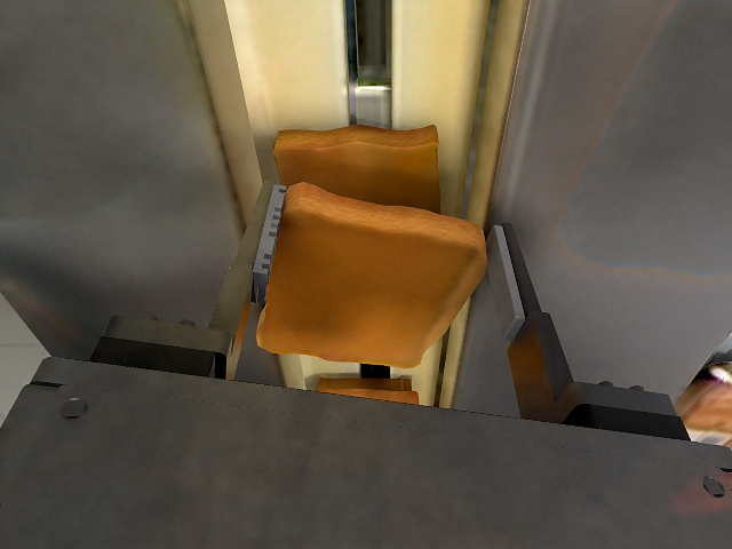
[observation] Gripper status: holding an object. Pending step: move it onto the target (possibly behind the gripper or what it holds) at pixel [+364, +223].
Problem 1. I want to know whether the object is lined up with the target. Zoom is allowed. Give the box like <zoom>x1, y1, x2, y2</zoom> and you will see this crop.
<zoom>260, 10, 640, 390</zoom>
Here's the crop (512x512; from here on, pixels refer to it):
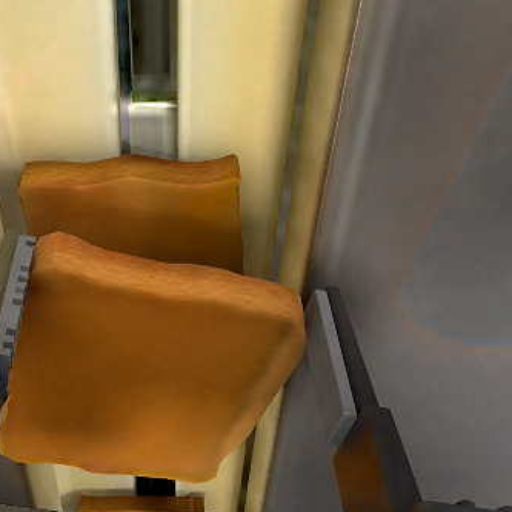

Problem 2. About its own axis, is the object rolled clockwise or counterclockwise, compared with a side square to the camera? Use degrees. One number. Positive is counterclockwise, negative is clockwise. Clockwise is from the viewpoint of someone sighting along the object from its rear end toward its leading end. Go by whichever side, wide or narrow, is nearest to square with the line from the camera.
-12

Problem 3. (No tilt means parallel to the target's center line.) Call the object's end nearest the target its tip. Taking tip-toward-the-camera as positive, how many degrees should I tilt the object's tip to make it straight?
-3 degrees

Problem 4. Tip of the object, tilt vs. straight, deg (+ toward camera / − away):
3°

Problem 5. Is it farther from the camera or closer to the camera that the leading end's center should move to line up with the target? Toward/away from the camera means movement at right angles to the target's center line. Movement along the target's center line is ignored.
closer

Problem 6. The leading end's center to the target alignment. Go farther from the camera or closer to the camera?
closer

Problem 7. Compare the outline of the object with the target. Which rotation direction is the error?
Clockwise

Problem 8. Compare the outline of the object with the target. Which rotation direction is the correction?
Counterclockwise

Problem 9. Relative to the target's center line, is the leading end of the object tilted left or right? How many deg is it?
right, 1 degree

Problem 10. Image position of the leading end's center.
[138, 364]

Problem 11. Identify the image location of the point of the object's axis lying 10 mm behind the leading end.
[136, 390]

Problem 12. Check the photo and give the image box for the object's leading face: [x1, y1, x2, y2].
[3, 228, 297, 449]

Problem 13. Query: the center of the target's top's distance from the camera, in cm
24.1 cm

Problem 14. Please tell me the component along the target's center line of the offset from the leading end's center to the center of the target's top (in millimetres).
28.3 mm

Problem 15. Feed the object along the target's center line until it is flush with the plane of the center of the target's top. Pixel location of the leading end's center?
[140, 298]

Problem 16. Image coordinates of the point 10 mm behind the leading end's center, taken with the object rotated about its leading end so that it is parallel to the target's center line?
[137, 389]
